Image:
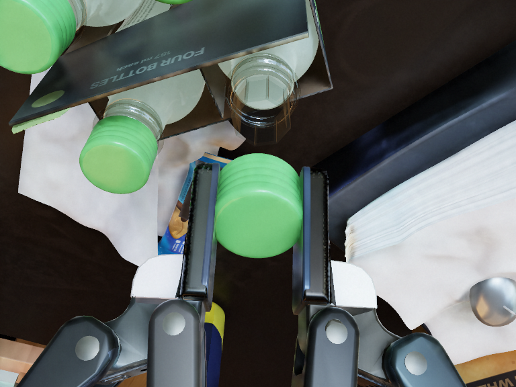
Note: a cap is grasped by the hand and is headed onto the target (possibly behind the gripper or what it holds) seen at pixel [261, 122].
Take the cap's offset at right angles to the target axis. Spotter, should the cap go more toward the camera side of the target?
Yes

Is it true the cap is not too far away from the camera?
No

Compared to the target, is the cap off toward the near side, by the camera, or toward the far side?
Toward the far side, 4.5 mm.

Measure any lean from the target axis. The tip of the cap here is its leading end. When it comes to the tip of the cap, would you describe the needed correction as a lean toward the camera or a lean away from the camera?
Toward
